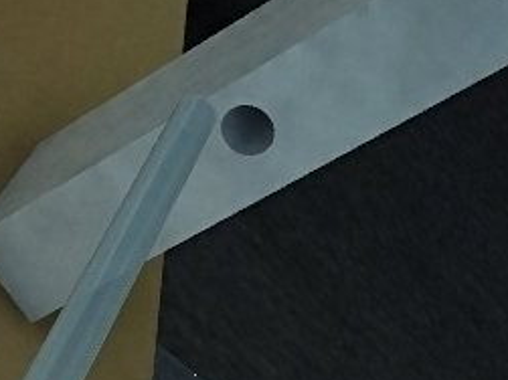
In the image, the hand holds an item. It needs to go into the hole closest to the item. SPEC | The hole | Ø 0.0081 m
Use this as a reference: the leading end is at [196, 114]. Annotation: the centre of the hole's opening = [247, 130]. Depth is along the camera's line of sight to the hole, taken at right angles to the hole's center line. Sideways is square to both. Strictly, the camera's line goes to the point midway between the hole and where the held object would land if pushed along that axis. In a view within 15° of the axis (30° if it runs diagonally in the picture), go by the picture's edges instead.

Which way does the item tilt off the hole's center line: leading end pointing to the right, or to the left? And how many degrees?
left, 2 degrees
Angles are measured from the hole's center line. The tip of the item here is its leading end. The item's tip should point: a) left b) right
b
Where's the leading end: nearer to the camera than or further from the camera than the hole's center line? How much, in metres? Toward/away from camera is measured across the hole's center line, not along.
nearer, 0.002 m
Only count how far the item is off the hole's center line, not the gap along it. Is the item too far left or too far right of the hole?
left
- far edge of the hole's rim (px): [234, 151]
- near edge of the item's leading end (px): [205, 98]
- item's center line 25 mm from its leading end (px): [152, 195]
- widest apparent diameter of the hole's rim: 55 px
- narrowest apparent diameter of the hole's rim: 49 px
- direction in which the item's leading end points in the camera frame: [0.29, -0.57, 0.77]
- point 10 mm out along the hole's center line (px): [230, 160]
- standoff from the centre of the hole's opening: 0.007 m
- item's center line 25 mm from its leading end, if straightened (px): [147, 193]
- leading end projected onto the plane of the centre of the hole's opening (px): [208, 95]
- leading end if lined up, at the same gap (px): [236, 150]
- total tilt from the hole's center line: 2 degrees
